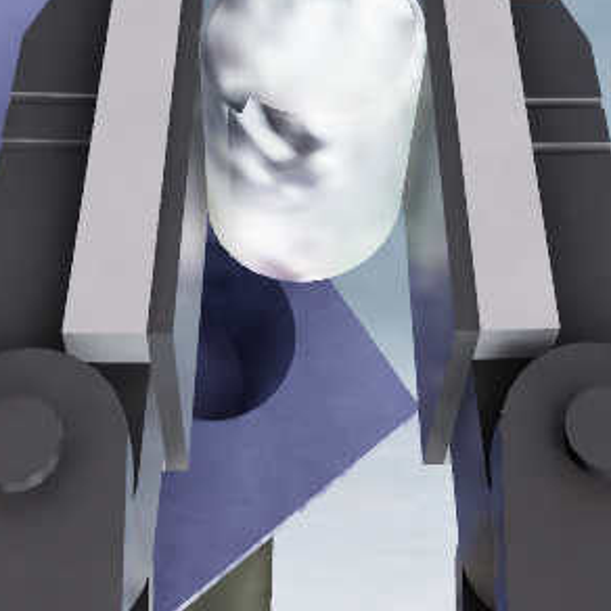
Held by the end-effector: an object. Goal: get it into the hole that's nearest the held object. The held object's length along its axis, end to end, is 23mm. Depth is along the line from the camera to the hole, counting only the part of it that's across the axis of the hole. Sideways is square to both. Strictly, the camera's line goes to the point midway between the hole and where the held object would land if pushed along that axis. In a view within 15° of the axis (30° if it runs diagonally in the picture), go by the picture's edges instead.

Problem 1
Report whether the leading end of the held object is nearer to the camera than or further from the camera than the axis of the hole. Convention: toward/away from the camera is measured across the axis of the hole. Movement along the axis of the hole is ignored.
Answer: Further

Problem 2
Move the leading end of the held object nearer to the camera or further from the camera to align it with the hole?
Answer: Nearer

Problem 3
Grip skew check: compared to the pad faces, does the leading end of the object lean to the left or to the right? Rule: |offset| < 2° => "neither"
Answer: neither

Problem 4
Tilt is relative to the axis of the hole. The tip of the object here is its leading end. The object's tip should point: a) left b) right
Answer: a

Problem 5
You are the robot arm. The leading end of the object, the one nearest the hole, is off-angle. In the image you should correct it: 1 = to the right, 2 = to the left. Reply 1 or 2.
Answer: 2
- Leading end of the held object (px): (305, 195)
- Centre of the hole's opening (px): (209, 327)
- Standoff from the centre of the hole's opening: 22 mm
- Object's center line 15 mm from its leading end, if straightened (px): (385, 107)
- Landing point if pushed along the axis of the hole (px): (210, 299)
